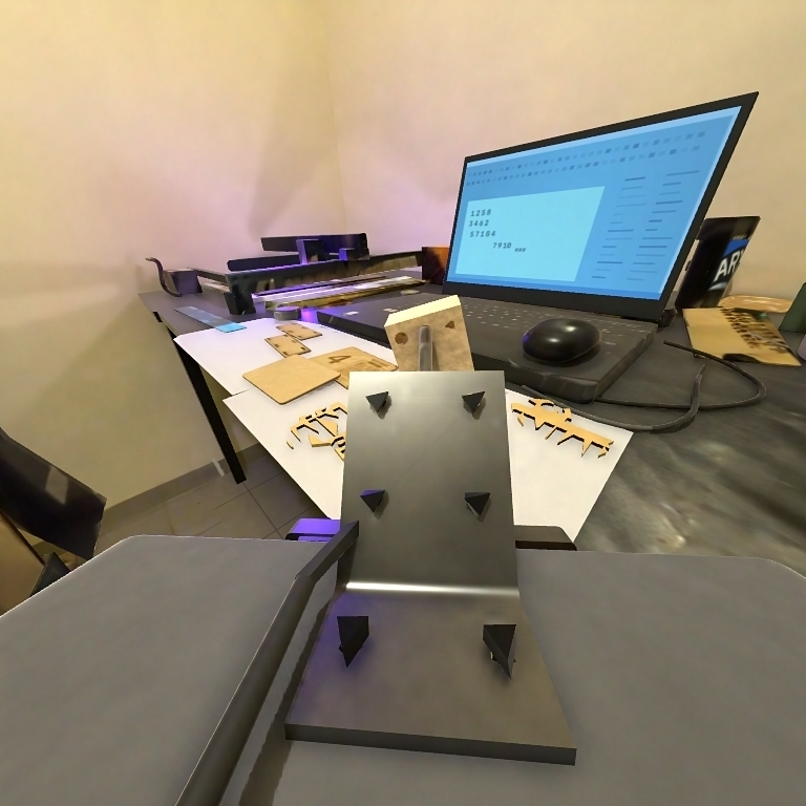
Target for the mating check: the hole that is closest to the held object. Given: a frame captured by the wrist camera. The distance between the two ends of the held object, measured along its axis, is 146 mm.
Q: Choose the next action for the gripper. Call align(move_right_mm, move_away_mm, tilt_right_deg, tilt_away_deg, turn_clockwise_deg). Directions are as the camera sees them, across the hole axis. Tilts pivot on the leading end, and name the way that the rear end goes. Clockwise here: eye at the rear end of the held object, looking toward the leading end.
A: align(0.2, 1.9, -2, -29, 0)
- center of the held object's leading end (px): (425, 330)
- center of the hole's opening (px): (425, 331)
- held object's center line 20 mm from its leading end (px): (425, 354)
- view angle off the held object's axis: 46 degrees
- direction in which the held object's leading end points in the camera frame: [0.04, -0.86, 0.51]
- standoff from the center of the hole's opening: 2.7 mm
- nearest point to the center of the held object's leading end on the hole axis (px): (425, 333)
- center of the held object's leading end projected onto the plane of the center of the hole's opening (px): (425, 329)
